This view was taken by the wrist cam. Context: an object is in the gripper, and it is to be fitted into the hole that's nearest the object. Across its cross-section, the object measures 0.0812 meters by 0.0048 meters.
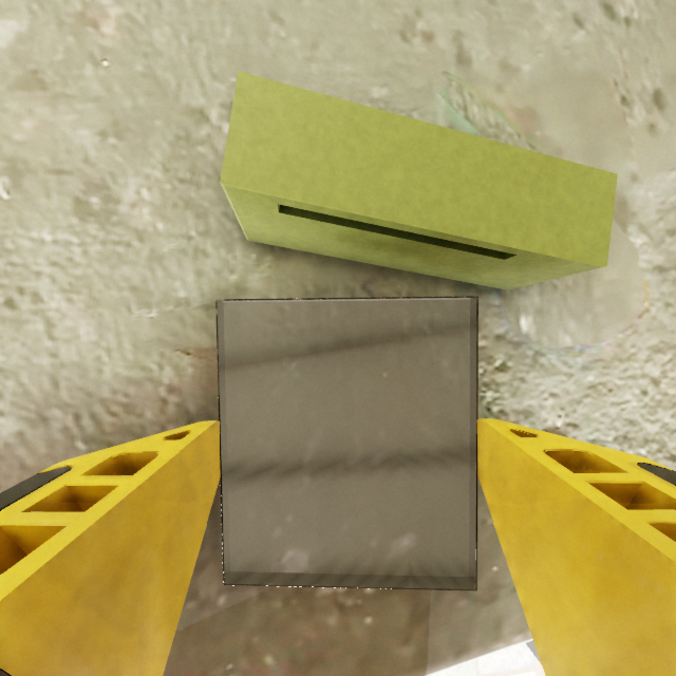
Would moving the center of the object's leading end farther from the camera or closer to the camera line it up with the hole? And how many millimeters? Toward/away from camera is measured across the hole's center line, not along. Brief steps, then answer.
Leading end at (346, 298), hole at (401, 234)
Gap along the axis ≈ 25.0 mm
Pushed straight in, it lands at (357, 221)
Its miss has a component of 8.0 px closer to the camera
Scale that way ≈ 1.3 px/mm
Offset = 8.0 / 1.3 = 6.2 mm
So: farther, 6.2 mm
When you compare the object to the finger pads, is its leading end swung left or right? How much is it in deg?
0°
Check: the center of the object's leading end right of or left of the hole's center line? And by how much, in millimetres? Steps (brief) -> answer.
Leading end at (346, 298), hole at (401, 234)
Gap along the axis ≈ 25.0 mm
Pushed straight in, it lands at (357, 221)
Its miss has a component of 45.5 px left
Scale that way ≈ 3.06 px/mm
Offset = 45.5 / 3.06 = 14.9 mm
So: left, 14.9 mm
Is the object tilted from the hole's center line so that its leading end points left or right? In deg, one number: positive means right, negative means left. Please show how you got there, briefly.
Leading end at (346, 298)
50 mm back along its center line: (347, 454)
If it were straight, that would be at (323, 456)
The difference has a component of 23.7 px right
At about 3.16 px/mm, that's 23.7 / 3.16 = 7.5 mm
Its rear end leans asin(7.5 / 50) = 9° that way, so its leading end points left
So: -9
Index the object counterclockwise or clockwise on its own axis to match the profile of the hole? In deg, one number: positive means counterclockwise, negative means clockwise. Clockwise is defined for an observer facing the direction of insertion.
-9
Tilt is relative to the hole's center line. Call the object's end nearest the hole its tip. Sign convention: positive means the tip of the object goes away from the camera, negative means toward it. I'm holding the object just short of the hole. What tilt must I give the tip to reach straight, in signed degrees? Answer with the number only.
4
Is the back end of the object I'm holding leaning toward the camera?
No.
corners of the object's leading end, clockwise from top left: (215, 299), (478, 295), (471, 297), (222, 300)
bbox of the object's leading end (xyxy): [215, 295, 478, 300]
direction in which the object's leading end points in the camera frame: [-0.01, -1.00, -0.03]
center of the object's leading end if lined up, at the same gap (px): (391, 307)
